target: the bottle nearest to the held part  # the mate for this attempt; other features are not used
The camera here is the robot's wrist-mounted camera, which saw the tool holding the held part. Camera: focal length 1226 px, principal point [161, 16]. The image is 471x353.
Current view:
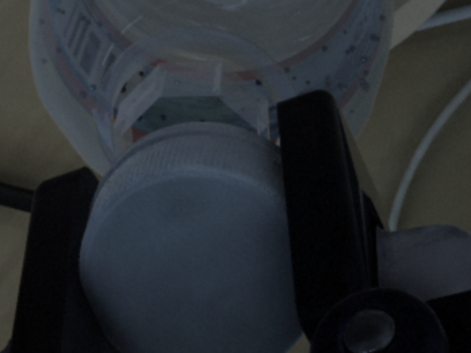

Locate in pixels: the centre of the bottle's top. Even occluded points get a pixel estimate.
[191, 156]
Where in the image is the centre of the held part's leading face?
[207, 231]
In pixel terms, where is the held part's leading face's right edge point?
[326, 249]
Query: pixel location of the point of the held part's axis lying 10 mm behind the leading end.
[199, 271]
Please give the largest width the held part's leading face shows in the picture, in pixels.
238 px
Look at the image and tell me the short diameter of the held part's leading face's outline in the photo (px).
213 px
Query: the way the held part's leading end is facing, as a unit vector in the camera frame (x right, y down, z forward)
[0.13, -0.28, 0.95]
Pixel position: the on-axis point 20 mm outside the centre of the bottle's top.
[181, 233]
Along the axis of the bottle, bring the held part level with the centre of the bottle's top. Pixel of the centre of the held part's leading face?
[217, 131]
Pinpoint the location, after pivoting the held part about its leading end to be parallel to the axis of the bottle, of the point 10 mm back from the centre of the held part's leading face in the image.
[202, 279]
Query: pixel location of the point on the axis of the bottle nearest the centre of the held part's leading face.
[177, 259]
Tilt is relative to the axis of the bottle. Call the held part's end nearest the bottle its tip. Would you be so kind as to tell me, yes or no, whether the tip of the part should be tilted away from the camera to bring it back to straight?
No
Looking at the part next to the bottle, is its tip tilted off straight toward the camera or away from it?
Its tip is tilted off away from the camera.
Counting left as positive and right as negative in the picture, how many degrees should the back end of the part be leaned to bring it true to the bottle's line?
-3°
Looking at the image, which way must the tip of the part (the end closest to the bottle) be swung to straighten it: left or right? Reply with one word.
left
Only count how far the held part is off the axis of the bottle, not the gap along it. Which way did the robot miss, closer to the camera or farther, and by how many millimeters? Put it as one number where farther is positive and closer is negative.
-4 mm
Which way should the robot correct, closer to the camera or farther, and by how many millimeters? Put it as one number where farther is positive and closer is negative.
+4 mm
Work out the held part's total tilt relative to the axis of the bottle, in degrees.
7 degrees
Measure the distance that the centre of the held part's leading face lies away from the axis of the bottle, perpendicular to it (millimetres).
5 mm
